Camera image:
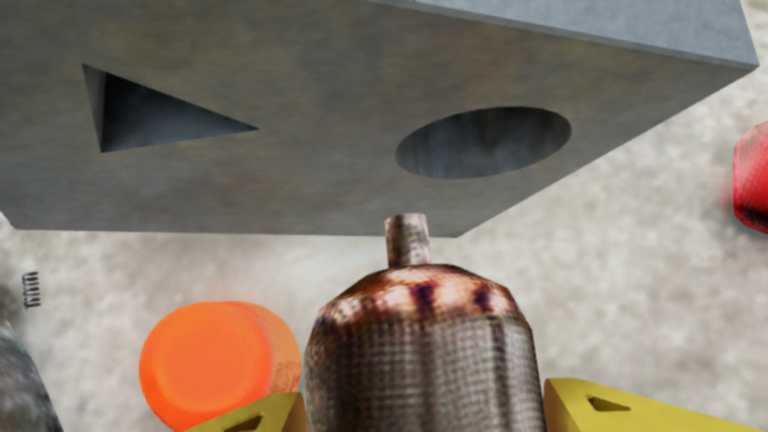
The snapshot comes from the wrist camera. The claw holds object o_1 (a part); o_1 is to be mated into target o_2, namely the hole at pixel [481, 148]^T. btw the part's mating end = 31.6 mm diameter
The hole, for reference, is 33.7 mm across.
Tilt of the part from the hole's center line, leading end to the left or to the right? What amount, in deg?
1° right
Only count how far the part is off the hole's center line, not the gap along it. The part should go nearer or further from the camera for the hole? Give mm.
Further, 15.0 mm.
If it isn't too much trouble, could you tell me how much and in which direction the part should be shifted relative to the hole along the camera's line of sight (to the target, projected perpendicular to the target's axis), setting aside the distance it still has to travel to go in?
15.0 mm away from the camera
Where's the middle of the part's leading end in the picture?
(405, 219)
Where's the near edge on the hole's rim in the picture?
(483, 108)
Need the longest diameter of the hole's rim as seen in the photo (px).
179
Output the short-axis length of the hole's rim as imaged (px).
67
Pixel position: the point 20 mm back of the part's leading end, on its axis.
(416, 343)
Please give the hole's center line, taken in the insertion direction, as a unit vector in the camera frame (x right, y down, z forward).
[-0.08, -0.95, 0.29]
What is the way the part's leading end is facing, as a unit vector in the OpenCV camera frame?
[-0.07, -0.96, 0.29]
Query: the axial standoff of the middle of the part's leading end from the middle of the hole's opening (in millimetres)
16.8
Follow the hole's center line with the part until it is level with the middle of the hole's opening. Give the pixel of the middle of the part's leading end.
(396, 125)
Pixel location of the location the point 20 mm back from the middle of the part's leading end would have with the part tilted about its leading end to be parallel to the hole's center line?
(417, 343)
